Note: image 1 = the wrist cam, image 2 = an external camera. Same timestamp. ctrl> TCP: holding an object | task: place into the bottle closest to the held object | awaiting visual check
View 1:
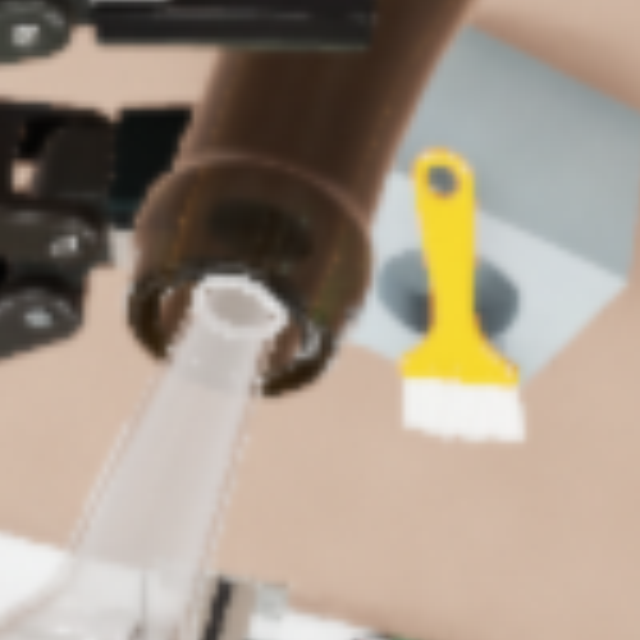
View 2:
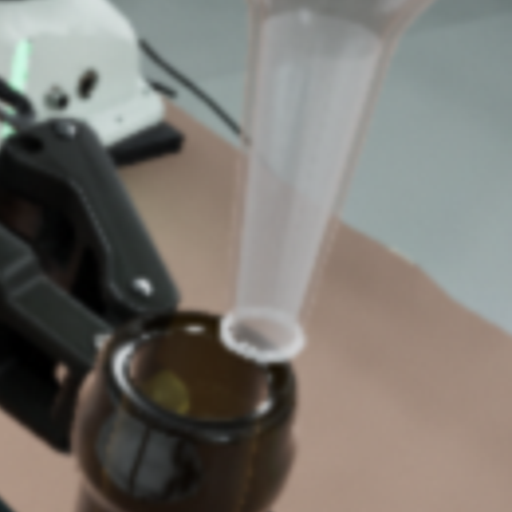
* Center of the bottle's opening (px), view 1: [227, 334]
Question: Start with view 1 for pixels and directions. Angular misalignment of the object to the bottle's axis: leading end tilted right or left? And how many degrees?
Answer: Right, 3 degrees
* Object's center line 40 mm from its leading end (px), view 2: [316, 58]
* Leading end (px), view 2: [260, 338]
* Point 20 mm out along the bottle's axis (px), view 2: [230, 246]
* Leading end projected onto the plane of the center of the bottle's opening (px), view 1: [244, 289]
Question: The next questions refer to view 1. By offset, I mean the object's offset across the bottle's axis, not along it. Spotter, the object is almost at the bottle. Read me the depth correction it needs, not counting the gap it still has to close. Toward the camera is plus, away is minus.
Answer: -10 mm
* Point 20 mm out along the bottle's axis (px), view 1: [187, 458]
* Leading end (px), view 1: [240, 303]
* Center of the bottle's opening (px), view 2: [200, 369]
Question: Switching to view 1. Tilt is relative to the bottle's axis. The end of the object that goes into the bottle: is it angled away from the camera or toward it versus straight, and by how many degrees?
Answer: Toward the camera, 2°
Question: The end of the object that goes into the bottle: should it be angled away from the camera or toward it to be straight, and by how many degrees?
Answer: Away from the camera, 2°
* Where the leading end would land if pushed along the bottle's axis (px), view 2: [257, 351]
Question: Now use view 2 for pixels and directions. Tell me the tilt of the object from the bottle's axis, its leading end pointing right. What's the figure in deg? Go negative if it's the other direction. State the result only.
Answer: 4
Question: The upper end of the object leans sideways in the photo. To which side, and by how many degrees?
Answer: Left, 4°
